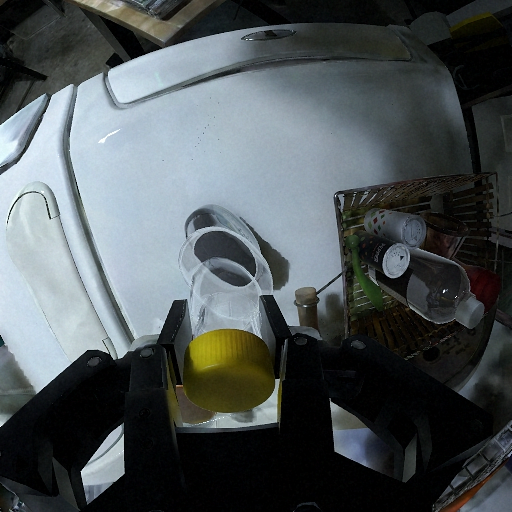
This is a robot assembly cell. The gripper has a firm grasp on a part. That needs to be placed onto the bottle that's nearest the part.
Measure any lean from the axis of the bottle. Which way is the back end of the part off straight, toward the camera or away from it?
Away from the camera, by 10°.

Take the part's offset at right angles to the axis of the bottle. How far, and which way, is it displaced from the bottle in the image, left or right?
0.6 mm left

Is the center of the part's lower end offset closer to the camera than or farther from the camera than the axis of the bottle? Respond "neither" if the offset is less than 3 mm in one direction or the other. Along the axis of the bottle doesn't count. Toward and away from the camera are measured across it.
Farther
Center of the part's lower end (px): (227, 359)
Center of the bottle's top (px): (227, 345)
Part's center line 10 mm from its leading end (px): (228, 378)
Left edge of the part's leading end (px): (184, 360)
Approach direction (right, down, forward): [-0.13, -0.27, 0.95]
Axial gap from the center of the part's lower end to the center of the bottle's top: 4.3 mm
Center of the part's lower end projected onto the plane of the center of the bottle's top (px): (226, 352)
